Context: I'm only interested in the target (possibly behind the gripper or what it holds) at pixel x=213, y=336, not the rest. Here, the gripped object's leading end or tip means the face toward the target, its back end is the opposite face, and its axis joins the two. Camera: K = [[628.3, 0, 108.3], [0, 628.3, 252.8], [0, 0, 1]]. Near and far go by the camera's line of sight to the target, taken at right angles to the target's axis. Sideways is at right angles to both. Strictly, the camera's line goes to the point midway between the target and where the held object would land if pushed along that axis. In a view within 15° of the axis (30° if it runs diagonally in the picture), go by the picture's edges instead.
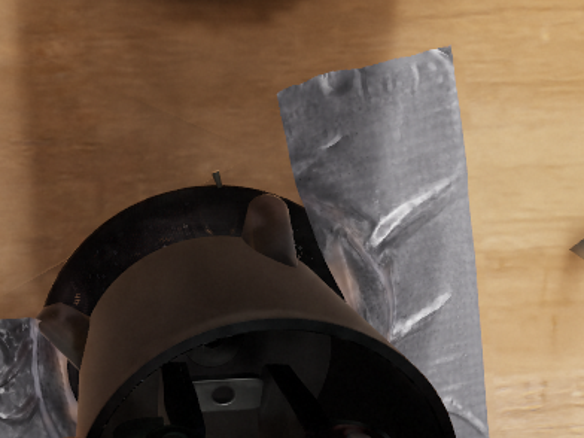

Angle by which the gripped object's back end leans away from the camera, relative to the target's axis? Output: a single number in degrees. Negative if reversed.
+5
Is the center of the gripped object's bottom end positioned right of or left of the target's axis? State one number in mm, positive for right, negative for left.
-3.6
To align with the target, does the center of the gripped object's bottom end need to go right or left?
Right
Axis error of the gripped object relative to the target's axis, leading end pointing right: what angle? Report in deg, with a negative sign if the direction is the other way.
+3
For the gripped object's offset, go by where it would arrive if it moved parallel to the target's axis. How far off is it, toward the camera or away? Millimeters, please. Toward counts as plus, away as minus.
-5.2 mm
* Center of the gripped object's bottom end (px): x=221, y=389
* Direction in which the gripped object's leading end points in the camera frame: [0.00, -0.36, 0.93]
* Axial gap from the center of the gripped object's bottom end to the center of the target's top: 21.0 mm
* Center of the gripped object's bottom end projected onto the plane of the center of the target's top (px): x=208, y=356
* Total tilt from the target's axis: 6 degrees
